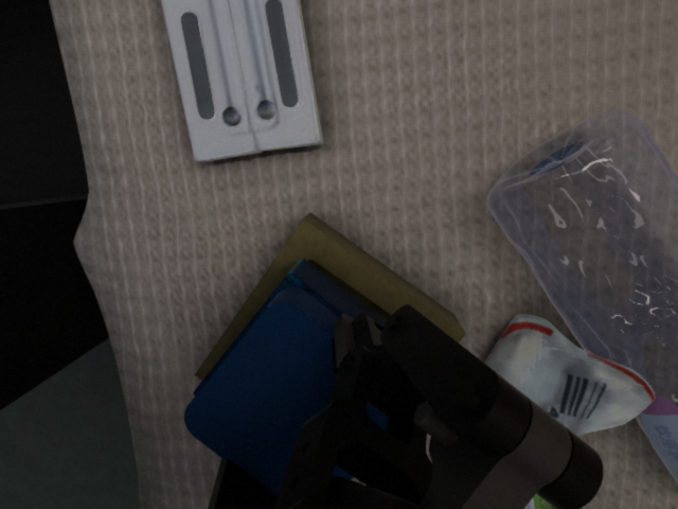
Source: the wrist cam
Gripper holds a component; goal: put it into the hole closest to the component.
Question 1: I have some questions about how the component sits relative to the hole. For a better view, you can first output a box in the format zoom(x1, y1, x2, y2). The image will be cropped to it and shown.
zoom(170, 179, 500, 509)
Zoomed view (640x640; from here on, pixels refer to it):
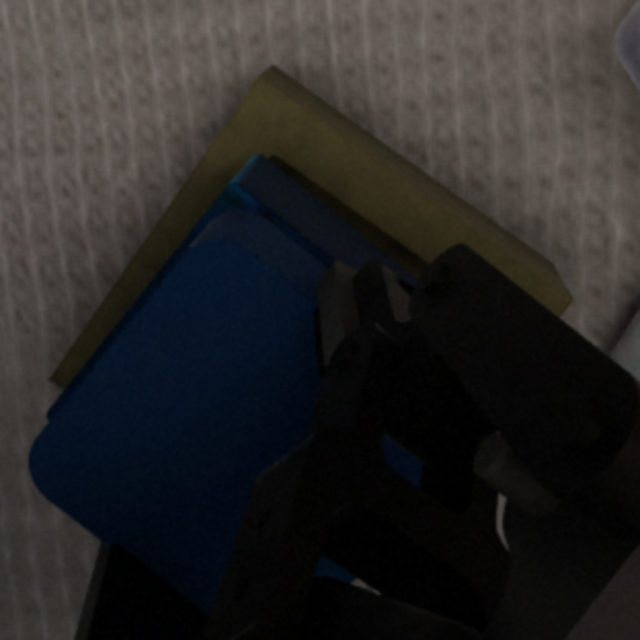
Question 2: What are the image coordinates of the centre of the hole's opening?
(306, 338)
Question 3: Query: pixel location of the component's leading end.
(280, 339)
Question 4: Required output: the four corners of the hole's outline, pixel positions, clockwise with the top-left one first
(272, 152), (497, 311), (338, 513), (121, 365)
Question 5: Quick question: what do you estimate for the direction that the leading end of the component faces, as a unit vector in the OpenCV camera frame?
[0.07, -0.15, 0.99]
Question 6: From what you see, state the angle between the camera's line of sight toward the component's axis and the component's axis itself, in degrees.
21
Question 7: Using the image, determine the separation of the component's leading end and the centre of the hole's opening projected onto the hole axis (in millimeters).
4.0
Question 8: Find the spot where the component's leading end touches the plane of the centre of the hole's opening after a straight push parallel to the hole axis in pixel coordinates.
(282, 333)
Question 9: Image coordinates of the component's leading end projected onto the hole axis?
(305, 345)
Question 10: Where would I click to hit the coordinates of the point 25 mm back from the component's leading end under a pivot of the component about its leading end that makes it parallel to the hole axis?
(268, 383)
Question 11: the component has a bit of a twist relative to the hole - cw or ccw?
cw
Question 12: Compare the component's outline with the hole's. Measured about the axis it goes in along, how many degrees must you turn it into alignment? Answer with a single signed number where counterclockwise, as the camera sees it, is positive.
+3 degrees
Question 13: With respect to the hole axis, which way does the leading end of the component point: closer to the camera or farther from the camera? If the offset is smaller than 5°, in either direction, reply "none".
none
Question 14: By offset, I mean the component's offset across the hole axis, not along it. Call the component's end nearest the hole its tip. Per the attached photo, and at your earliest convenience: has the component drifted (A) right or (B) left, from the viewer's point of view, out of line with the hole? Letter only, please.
B
